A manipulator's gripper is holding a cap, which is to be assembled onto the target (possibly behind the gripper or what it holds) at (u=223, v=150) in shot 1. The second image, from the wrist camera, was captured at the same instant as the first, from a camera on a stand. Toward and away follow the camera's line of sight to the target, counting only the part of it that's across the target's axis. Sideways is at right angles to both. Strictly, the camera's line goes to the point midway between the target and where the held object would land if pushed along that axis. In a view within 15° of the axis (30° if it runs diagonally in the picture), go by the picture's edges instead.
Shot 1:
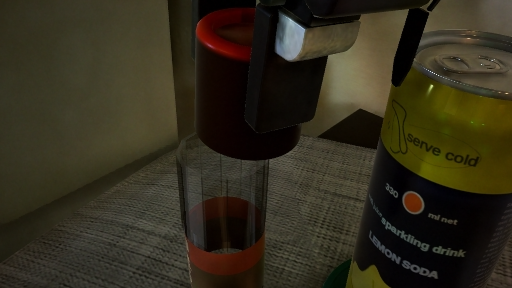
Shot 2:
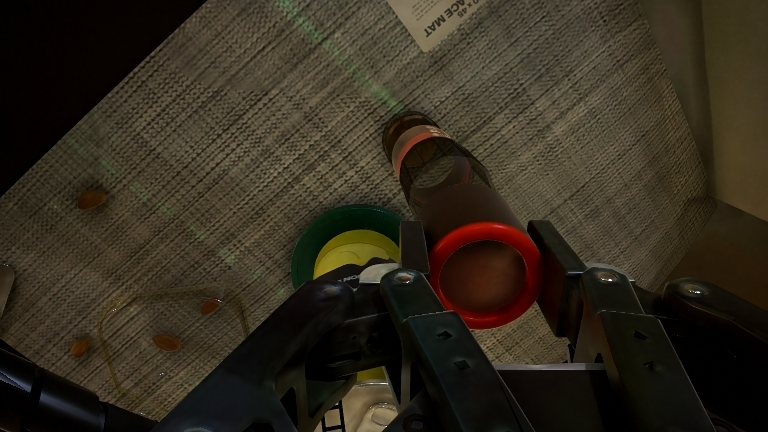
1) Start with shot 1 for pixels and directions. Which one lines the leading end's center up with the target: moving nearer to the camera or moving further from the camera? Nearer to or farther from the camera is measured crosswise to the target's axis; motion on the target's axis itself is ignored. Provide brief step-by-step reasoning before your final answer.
Shot 1: leading end at (248, 127), target at (223, 150)
Shot 2: leading end at (464, 231), target at (452, 198)
Let g be the gap along the axis, d the offset away from shot 1's camera, and s the offset to the right in shot 1
s ≈ 8.6 mm
In shot 1 it looks 8.4 mm out along the axis: 0.82 g + 0.57 d - 0.02 s = 8.4
In shot 2 it looks 12.9 mm out along the axis: 0.38 g + 0.8 d + 0.47 s = 12.9
Solving: g = 4.1 mm, d = 9.1 mm
Final answer: Nearer

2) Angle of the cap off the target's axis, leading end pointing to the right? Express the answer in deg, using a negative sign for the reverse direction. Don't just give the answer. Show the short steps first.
Leading end at (248, 127)
10 mm back along its center line: (250, 104)
If it were straight, that would be at (248, 103)
The difference has a component of 2.2 px to the right
At about 2.84 px/mm, that's 2.2 / 2.84 = 0.8 mm
Its tail end leans asin(0.8 / 10) = 5° that way, so its leading end points to the left
Final answer: -5

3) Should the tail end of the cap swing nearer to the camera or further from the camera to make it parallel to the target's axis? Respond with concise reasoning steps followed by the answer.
If it were straight, the cap would be seen about 58° from end-on
It's seen about 55° from end-on
Its tail end leans 58 - 55 = 3° nearer to the camera, so its leading end points further from the camera
Final answer: Further

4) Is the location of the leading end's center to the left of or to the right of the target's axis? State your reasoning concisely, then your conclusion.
Leading end at (248, 127), target at (223, 150)
Gap along the axis ≈ 4.0 mm
Pushed straight on, it lands at (247, 136)
Its miss has a component of 24.0 px to the right
Scale that way ≈ 2.77 px/mm
Offset = 24.0 / 2.77 = 8.7 mm
Final answer: Right

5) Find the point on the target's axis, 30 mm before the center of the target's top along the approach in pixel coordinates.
(222, 72)

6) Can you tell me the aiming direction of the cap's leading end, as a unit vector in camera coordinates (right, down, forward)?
[-0.11, 0.79, 0.60]

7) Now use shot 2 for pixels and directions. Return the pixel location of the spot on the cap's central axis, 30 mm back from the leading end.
(477, 271)

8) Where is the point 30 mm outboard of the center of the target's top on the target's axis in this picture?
(471, 228)

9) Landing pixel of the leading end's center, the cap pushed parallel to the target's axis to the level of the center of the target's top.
(462, 227)
